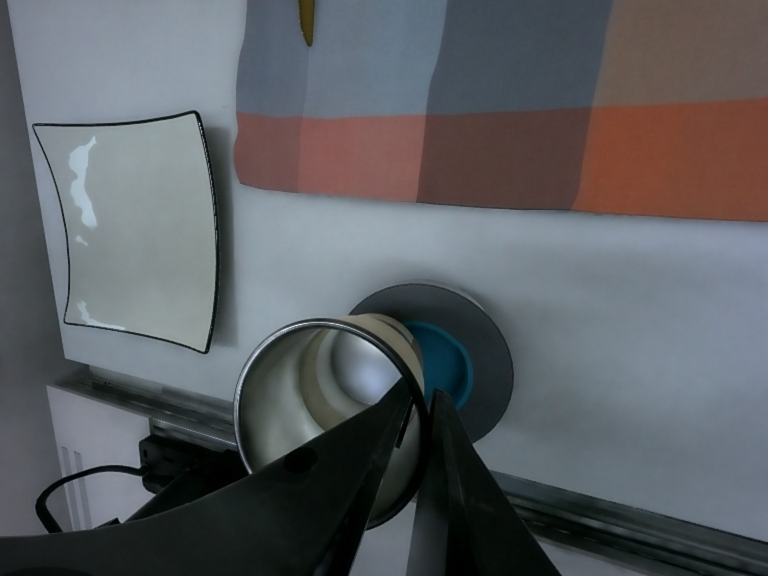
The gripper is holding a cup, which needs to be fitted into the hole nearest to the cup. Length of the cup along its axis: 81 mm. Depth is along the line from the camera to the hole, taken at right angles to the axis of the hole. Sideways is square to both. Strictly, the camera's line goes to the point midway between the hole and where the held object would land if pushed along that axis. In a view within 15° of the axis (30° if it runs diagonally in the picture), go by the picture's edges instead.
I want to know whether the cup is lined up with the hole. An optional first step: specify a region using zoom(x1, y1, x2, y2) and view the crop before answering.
zoom(210, 270, 490, 550)
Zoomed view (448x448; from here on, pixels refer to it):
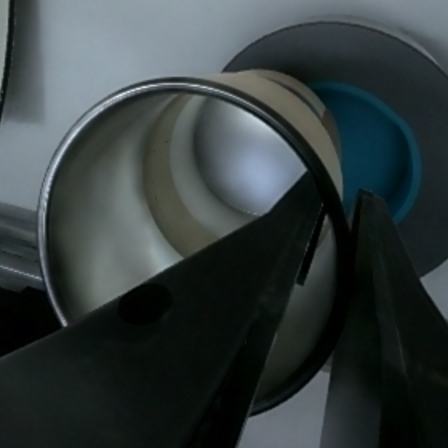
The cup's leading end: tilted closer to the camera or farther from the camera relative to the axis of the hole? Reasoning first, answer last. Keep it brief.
Leading end at (262, 143)
50 mm back along its center line: (224, 191)
If it were straight, that would be at (218, 212)
The difference has a component of 19.9 px closer to the camera
At about 2.77 px/mm, that's 19.9 / 2.77 = 7.2 mm
Its rear end leans asin(7.2 / 50) = 8° that way, so its leading end points farther from the camera
Answer: farther
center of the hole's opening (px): (328, 163)
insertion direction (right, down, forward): [0.24, -0.13, 0.96]
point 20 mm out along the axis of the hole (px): (323, 188)
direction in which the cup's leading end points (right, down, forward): [0.20, 0.01, 0.98]
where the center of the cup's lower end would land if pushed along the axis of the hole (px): (265, 138)
